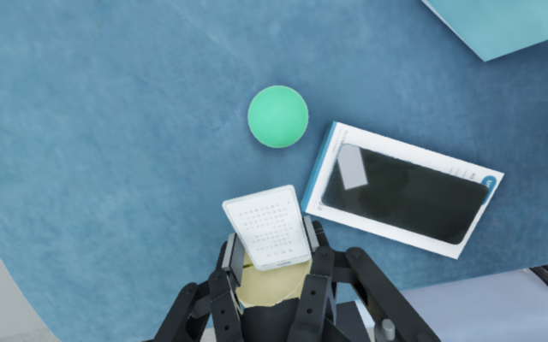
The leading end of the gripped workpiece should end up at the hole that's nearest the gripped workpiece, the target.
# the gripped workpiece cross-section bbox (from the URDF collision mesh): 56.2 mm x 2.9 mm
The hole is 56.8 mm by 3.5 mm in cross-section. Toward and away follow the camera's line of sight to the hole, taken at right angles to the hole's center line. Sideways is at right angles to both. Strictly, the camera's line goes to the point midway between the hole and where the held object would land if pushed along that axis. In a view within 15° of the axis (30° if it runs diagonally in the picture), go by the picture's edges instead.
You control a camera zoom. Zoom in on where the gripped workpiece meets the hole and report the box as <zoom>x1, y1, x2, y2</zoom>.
<zoom>190, 150, 360, 320</zoom>
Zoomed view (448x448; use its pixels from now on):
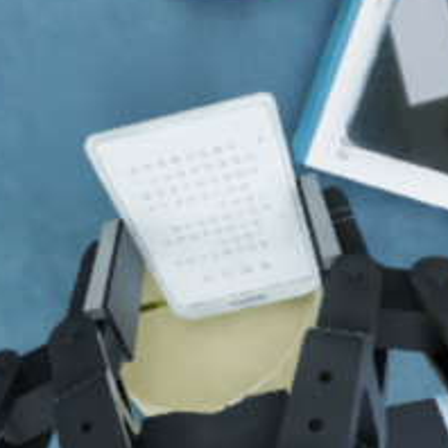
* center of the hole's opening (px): (204, 292)
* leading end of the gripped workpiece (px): (250, 304)
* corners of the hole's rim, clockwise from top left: (138, 305), (272, 270), (273, 278), (138, 313)
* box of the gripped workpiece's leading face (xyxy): [190, 287, 311, 321]
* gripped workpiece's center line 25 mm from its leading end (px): (234, 264)
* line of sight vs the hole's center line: 39°
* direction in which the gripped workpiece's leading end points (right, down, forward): [0.25, 0.81, 0.54]
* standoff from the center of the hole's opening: 2 mm
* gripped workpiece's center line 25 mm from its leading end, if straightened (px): (229, 263)
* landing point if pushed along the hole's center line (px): (251, 307)
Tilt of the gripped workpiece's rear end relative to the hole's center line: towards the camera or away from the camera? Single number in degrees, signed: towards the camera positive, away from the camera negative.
3
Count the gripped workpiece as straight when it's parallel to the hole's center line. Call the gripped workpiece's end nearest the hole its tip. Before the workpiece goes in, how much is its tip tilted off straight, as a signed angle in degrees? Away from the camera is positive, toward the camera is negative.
+3°
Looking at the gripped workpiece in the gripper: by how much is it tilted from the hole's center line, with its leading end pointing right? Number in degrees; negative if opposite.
-3
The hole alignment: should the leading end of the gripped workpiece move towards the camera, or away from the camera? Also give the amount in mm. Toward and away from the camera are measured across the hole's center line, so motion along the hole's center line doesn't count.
18 mm away
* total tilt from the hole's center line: 4°
